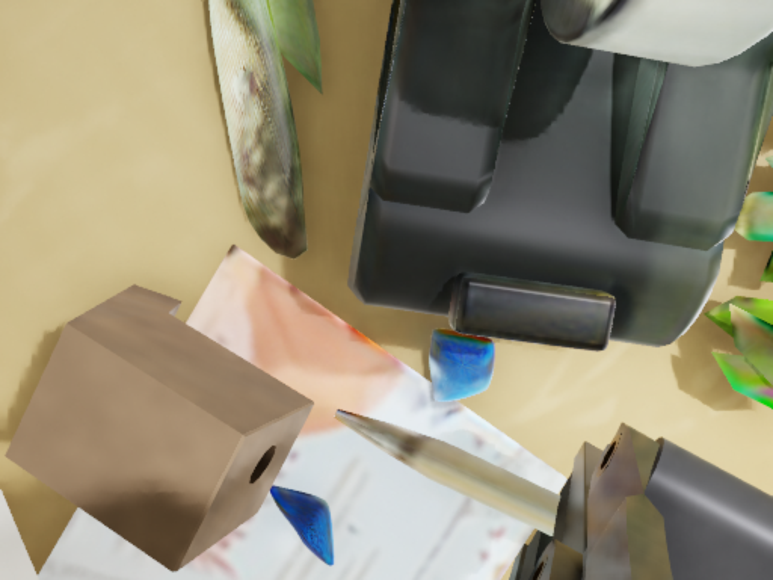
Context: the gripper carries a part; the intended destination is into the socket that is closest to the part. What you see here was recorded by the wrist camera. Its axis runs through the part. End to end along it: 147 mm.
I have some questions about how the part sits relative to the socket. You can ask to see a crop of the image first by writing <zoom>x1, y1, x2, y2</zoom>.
<zoom>240, 260, 510, 530</zoom>
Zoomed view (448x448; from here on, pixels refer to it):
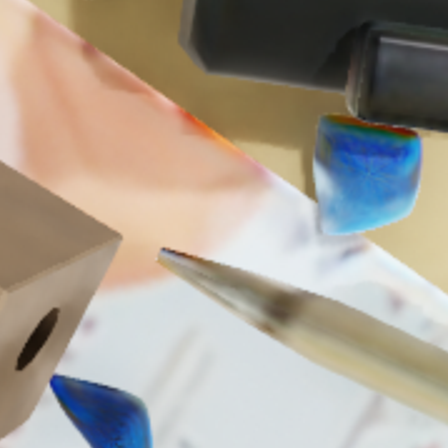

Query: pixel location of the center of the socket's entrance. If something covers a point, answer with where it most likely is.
(37, 339)

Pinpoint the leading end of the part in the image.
(158, 254)

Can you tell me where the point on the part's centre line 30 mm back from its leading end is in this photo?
(378, 356)

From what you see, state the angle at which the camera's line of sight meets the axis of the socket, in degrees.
77°

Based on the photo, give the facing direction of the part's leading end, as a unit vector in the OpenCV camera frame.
[-0.90, -0.43, -0.02]

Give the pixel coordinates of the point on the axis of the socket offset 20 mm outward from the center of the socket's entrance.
(174, 426)

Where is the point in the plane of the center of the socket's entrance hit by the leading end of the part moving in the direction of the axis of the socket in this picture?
(107, 222)

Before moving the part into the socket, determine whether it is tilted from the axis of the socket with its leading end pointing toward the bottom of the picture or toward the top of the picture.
down

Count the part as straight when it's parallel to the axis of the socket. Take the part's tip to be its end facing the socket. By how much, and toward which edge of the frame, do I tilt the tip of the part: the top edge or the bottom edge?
7° toward the top edge

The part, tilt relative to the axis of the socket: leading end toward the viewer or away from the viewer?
toward

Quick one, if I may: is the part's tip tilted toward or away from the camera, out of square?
Toward

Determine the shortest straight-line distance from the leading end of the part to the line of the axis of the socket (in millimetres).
16.5 mm
